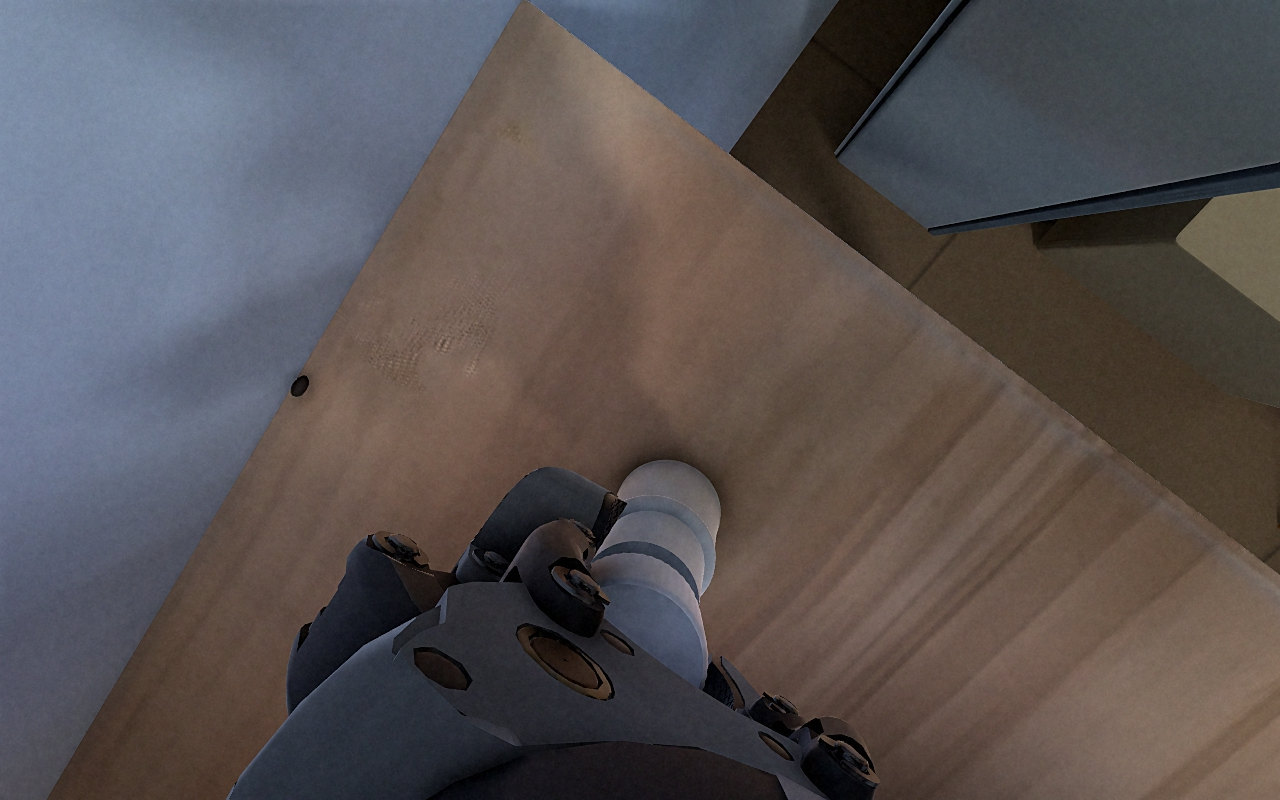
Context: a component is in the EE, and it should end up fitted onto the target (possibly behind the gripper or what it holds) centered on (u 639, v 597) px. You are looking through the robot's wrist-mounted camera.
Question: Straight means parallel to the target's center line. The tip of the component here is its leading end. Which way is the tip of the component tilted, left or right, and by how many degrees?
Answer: Left, 4 degrees

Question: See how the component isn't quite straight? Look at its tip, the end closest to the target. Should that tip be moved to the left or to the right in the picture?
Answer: Right

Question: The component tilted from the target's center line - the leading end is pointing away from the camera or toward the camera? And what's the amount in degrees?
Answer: Away, 13°

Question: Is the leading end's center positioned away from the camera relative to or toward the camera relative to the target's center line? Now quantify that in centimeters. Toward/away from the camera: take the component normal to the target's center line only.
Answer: Away, 0.22 cm

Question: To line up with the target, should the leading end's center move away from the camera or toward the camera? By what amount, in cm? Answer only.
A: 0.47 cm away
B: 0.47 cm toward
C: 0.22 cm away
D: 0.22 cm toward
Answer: D

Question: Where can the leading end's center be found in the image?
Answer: (629, 624)

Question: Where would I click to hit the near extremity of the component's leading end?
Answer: (650, 555)

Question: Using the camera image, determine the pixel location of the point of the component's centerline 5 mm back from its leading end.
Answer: (628, 631)

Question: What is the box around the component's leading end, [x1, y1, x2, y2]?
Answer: [557, 552, 701, 696]

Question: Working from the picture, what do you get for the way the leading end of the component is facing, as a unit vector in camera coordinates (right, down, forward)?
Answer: [0.02, -0.01, 1.00]

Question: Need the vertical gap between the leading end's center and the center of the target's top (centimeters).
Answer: 1.05 cm

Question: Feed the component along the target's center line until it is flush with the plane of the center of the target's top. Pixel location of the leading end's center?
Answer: (635, 604)

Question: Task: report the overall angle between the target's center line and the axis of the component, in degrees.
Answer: 13°
